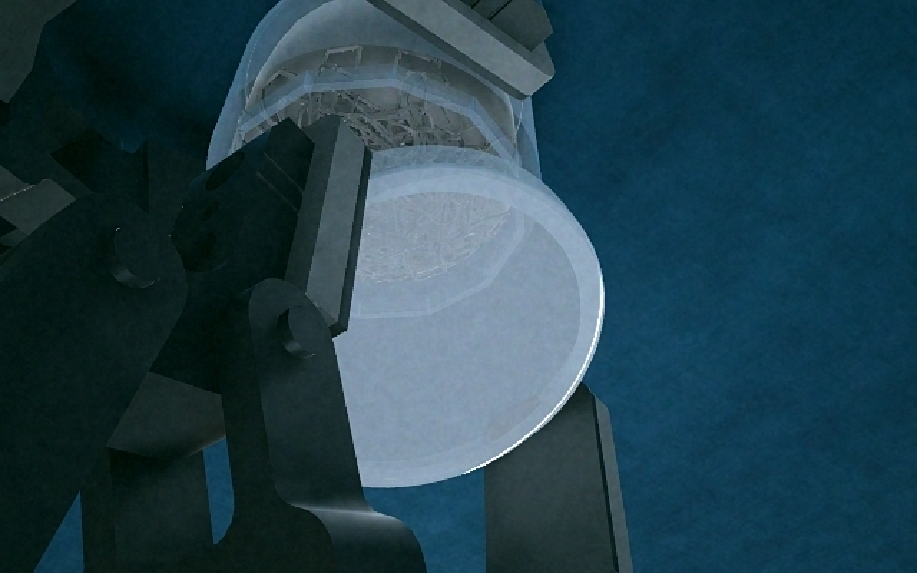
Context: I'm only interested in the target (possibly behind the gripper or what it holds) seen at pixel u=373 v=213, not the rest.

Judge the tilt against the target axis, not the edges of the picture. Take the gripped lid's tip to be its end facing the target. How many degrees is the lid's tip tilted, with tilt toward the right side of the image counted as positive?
-13.6°

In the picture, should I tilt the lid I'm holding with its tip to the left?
No

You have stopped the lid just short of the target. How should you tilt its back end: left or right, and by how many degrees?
Left, 13.6°

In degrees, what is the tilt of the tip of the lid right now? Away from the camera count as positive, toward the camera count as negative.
+12.9°

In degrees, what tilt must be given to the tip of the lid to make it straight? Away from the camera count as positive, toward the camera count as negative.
-12.9°

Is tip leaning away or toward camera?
away

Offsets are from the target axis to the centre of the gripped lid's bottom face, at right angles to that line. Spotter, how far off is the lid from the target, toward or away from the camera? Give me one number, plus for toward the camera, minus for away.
-4.1 mm

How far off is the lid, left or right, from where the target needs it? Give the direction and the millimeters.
8.2 mm right

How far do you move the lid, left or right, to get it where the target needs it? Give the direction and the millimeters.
8.2 mm left

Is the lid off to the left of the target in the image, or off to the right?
It's off to the right.
